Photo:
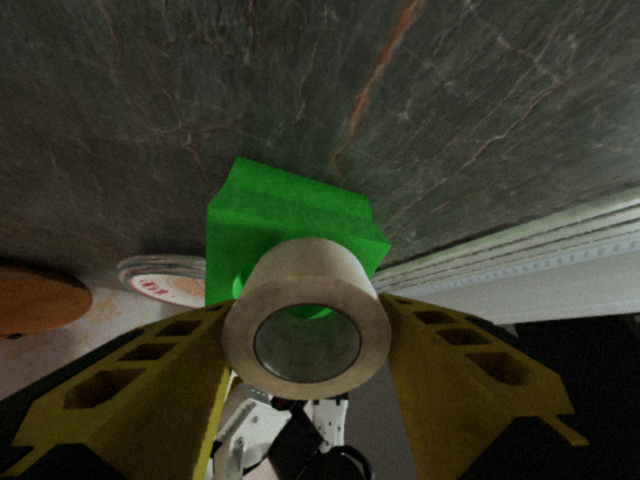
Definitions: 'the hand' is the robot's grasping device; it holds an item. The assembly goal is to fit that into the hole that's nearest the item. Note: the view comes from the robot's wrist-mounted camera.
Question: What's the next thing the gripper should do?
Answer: Swing the item's tail end 6° to the right and 13° away from the viewer, pivoting on its leading end. Shift the item 13.0 mm to the left and 13.4 mm away from the viewer. Then slide it straight in.
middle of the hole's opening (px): (287, 292)
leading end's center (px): (309, 290)
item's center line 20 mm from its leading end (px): (308, 316)
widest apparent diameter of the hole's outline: 105 px
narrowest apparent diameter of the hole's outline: 71 px
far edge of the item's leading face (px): (309, 334)
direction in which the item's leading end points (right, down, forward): [-0.04, -0.36, 0.93]
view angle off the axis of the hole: 49°
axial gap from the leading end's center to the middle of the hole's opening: 11.9 mm
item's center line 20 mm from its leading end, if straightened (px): (313, 322)
